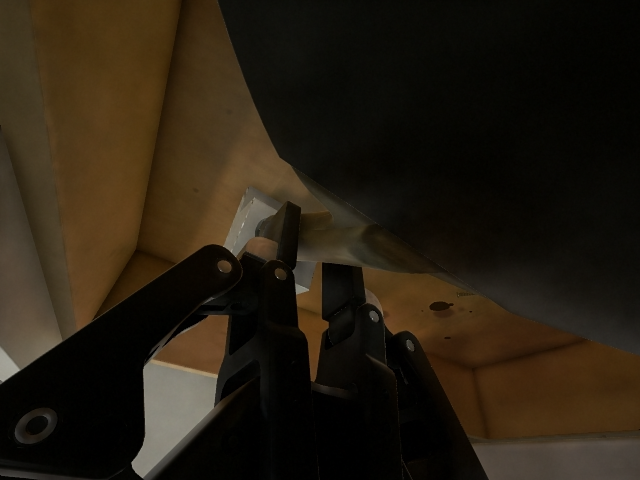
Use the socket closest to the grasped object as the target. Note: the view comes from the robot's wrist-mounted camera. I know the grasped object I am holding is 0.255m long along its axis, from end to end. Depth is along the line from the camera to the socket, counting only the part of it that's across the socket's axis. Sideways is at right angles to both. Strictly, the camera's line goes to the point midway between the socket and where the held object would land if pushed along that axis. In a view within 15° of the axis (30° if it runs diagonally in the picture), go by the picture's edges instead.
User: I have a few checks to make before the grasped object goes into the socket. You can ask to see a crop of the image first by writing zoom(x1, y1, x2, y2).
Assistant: zoom(240, 30, 500, 290)
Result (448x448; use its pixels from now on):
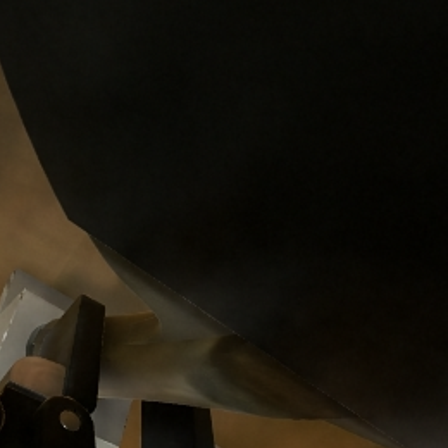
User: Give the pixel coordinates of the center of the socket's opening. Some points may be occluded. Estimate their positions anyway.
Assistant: (71, 362)
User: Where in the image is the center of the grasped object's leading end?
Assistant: (78, 358)
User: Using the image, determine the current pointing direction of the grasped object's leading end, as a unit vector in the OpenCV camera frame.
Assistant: [-0.49, -0.01, 0.87]
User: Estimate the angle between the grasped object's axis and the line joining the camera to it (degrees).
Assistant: 22 degrees
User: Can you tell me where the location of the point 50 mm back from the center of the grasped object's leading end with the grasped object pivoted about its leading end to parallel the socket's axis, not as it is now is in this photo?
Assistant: (167, 301)
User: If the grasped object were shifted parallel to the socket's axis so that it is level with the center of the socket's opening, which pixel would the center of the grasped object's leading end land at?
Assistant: (71, 362)
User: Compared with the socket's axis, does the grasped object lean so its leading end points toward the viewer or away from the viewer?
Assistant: away
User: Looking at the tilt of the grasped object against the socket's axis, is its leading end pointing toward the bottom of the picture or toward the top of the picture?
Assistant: up
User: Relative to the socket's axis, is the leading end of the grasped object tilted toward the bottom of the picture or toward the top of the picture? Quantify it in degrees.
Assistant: up, 12 degrees
